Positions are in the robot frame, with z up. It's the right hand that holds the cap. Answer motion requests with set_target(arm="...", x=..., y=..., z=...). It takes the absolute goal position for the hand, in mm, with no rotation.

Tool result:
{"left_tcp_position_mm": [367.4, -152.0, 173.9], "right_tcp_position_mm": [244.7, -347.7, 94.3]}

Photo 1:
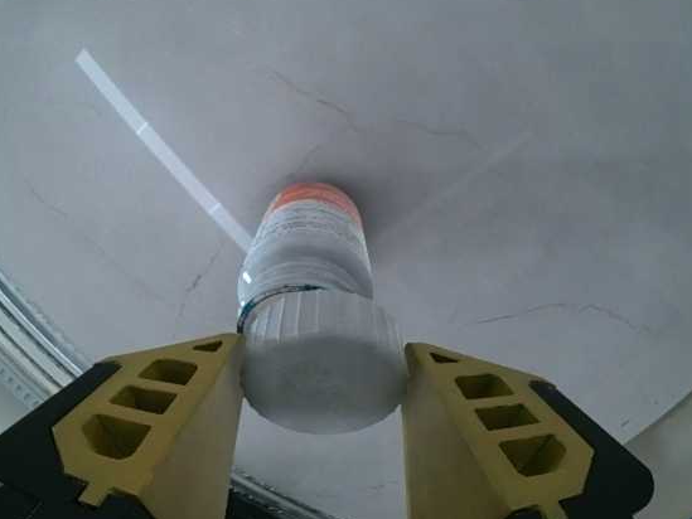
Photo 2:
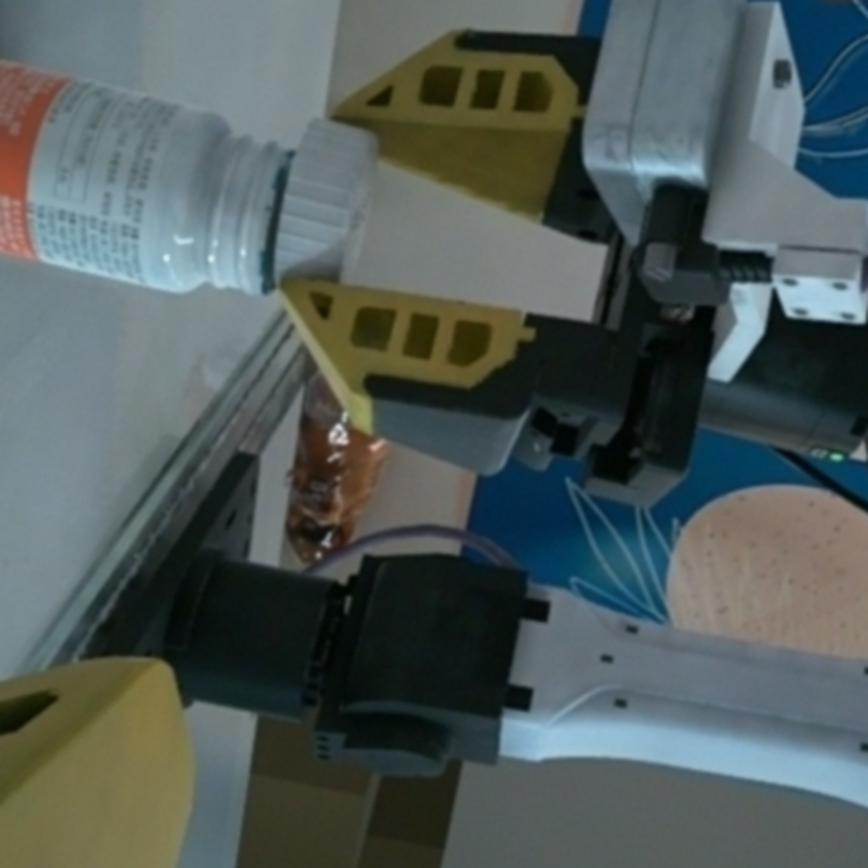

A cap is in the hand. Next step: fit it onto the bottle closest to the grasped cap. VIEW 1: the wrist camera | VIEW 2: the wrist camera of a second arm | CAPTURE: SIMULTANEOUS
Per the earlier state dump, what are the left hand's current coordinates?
[367.4, -152.0, 173.9]
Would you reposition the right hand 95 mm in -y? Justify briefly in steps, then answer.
Now at [244.7, -347.7, 94.3]
Move by [0.0, -95.0, 0.0]
x: 244.7 + 0.0 = 244.7
y: -347.7 - 95.0 = -442.7
z: 94.3 + 0.0 = 94.3
So: set_target(arm="right", x=244.7, y=-442.7, z=94.3)
